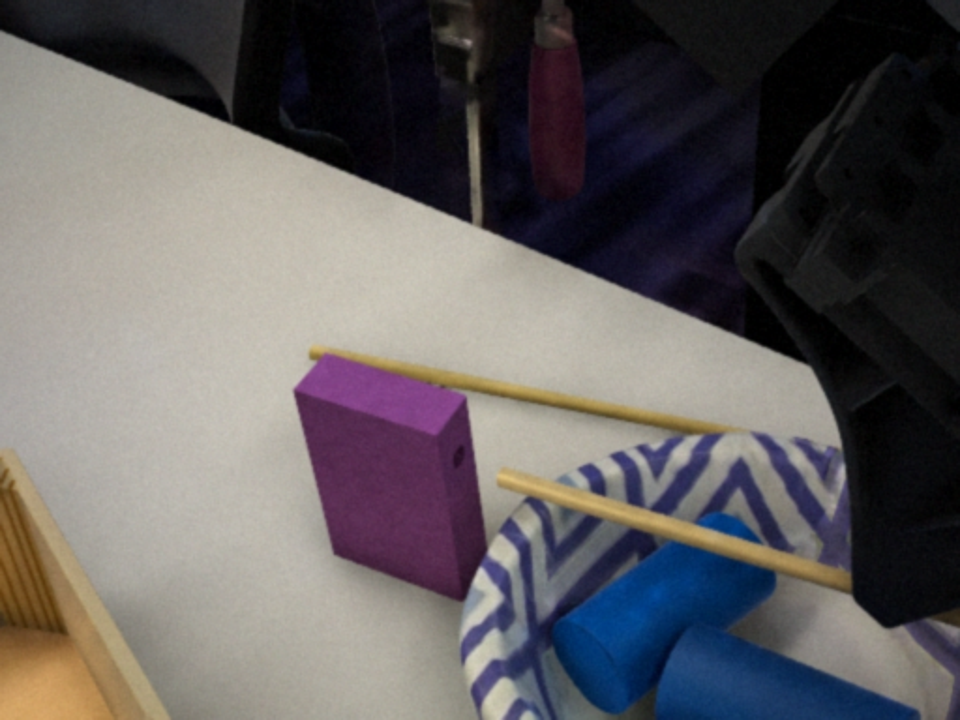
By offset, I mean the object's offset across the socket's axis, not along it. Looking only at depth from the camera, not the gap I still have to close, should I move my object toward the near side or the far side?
Toward the far side.
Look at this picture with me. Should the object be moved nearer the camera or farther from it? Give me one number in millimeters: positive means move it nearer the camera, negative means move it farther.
-5 mm
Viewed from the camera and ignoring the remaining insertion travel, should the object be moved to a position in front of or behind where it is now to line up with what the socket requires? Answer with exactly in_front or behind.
behind
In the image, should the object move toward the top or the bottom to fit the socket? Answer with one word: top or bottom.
top
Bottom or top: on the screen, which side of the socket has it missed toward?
bottom
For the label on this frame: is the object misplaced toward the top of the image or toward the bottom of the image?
Bottom
